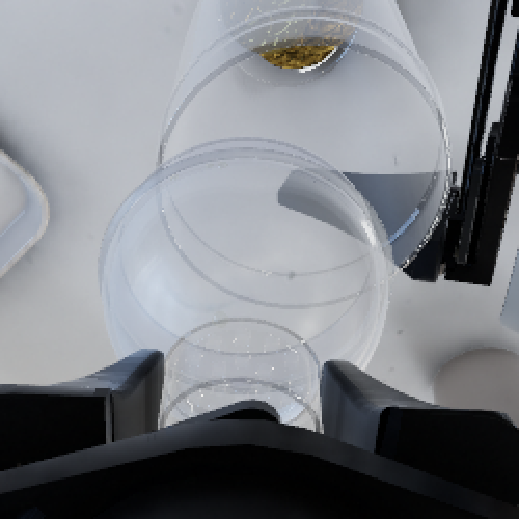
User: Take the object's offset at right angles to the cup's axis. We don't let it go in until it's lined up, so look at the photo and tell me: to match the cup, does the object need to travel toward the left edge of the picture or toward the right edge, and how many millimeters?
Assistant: Toward the right edge, 16.8 mm
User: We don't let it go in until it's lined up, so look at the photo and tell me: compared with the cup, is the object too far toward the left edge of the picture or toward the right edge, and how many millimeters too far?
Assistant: Toward the left edge, 16.8 mm
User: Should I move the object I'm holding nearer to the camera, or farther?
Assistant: I should move it nearer.
